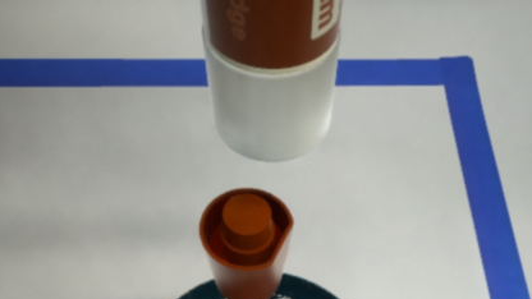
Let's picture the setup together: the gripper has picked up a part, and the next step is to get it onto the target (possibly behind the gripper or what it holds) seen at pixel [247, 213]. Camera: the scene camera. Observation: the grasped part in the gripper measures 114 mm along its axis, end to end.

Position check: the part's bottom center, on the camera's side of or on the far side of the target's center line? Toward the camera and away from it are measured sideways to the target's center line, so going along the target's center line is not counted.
Far side

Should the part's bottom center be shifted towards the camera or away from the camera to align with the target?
Towards

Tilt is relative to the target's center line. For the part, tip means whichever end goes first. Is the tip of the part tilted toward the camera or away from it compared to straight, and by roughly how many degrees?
Toward the camera, 2.7°

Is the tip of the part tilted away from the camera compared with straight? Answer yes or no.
no

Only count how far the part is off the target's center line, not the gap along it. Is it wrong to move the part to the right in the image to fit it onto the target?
Yes

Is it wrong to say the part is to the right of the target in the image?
No

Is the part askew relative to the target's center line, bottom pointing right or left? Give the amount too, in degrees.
Right, 1.9 deg

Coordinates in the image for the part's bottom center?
[271, 116]

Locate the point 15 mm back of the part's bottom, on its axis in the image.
[271, 35]

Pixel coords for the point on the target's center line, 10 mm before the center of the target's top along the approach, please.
[246, 183]

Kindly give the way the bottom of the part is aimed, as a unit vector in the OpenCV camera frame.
[-0.05, 0.48, 0.88]

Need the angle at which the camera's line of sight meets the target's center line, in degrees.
31.5 deg

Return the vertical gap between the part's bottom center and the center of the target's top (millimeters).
26.1 mm

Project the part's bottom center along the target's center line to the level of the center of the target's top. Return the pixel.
[267, 208]

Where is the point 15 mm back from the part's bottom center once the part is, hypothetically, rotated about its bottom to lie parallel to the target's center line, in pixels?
[275, 39]

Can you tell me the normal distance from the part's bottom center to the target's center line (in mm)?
4.0 mm
